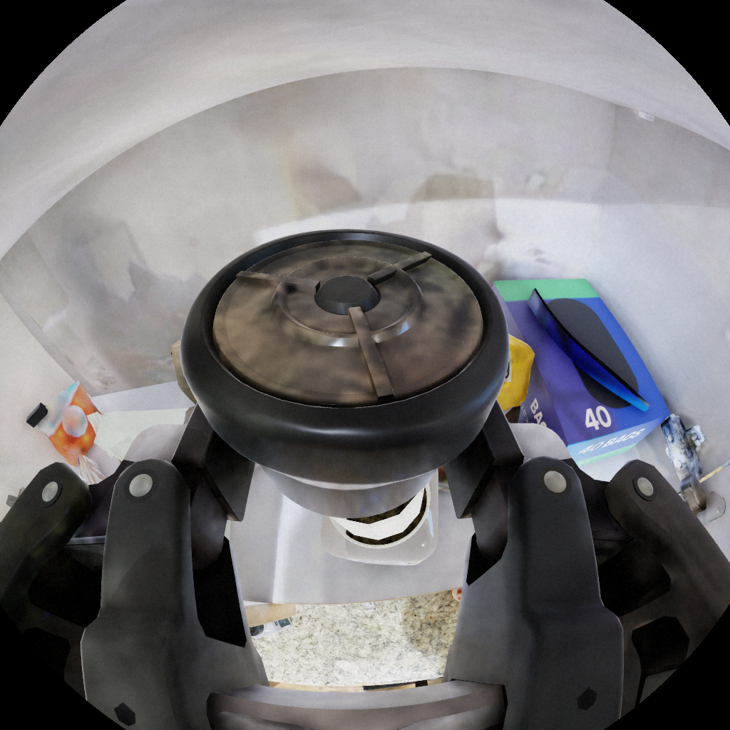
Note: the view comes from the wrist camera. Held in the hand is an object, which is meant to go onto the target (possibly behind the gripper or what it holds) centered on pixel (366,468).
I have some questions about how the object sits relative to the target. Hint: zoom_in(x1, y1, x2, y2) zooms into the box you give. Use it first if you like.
zoom_in(130, 260, 550, 680)
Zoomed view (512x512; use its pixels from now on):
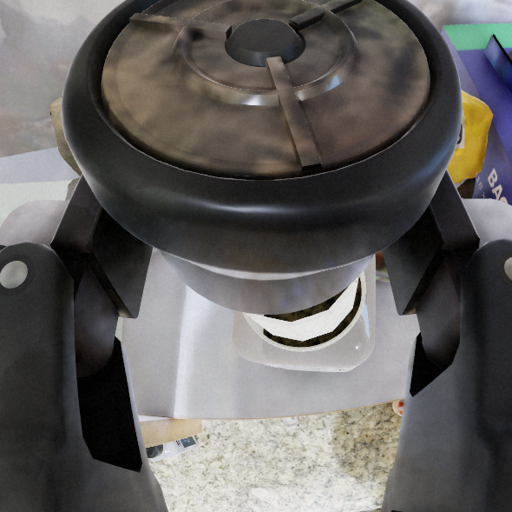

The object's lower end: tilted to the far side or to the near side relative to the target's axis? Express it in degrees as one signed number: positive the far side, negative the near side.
-1

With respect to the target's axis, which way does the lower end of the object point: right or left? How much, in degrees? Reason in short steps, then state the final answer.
Lower end at (268, 200)
30 mm back along its center line: (265, 84)
If it were straight, that would be at (232, 95)
The difference has a component of 35.1 px right
At about 7.27 px/mm, that's 35.1 / 7.27 = 4.8 mm
Its back end leans asin(4.8 / 30) = 9° that way, so its lower end points left
Answer: Left, 9 degrees

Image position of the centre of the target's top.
(288, 253)

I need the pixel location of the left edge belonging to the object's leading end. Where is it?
(154, 227)

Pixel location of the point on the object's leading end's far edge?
(240, 120)

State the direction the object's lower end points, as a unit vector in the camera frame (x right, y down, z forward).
[-0.02, 0.69, 0.73]

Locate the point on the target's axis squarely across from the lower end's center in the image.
(268, 198)

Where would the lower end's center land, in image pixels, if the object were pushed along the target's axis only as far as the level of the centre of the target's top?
(288, 255)
